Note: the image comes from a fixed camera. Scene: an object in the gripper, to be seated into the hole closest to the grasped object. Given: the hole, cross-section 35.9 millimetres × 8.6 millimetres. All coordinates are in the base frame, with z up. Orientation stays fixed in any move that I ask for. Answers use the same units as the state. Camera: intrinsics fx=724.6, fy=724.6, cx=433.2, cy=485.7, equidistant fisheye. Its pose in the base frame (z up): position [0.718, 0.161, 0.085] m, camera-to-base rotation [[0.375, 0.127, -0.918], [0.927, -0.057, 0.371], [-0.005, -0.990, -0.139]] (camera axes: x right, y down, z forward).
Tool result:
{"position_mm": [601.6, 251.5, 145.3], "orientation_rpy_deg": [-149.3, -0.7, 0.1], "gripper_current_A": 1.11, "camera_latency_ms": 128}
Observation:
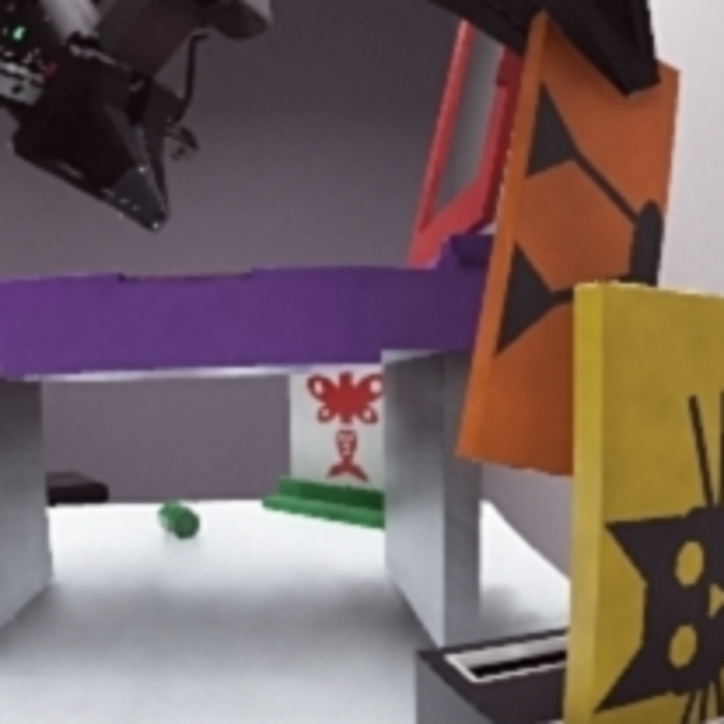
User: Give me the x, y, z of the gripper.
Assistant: [601.6, 251.5, 145.3]
